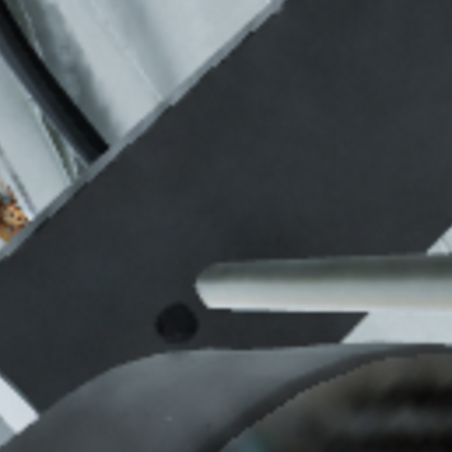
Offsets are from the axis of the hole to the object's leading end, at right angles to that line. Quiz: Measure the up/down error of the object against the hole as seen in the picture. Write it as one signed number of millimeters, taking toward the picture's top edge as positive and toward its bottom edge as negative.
+3.1 mm
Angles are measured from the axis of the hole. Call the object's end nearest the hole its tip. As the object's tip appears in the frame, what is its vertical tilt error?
Tip tilted up
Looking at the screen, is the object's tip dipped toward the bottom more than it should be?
No
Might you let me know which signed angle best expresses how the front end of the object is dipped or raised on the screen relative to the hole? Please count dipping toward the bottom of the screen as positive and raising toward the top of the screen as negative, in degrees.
-3°
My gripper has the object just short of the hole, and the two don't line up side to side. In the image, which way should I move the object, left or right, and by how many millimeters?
Right, 3.3 mm
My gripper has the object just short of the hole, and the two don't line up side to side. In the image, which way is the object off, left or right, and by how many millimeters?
Left, 3.3 mm
